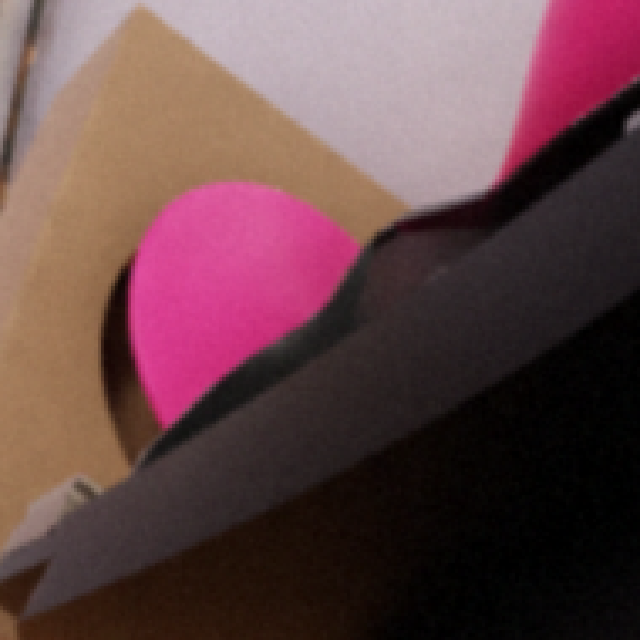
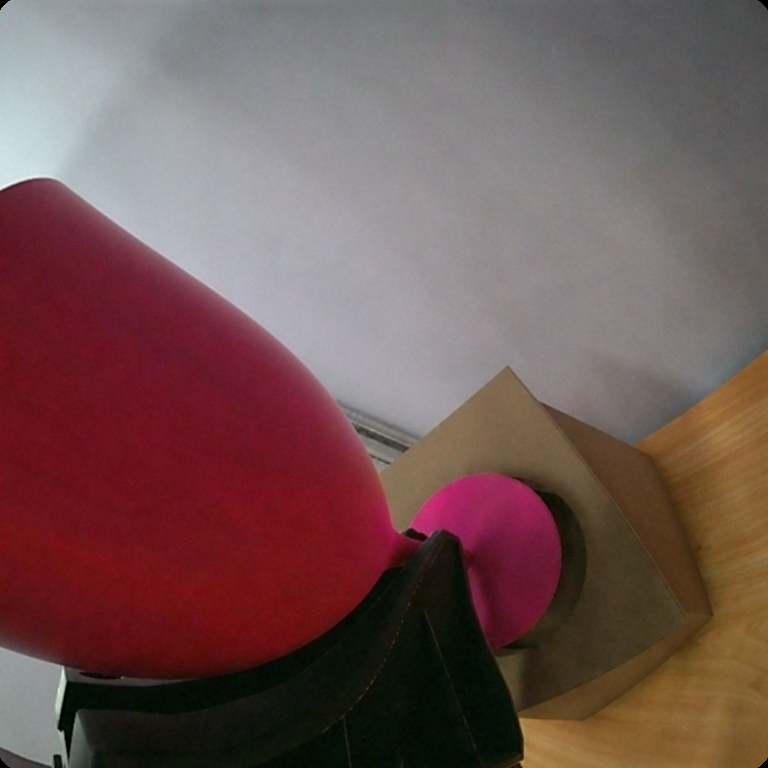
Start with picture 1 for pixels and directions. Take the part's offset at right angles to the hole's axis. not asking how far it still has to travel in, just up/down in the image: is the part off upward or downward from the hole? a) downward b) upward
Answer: b
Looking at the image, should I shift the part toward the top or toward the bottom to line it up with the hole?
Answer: Shift it toward the bottom of the image.
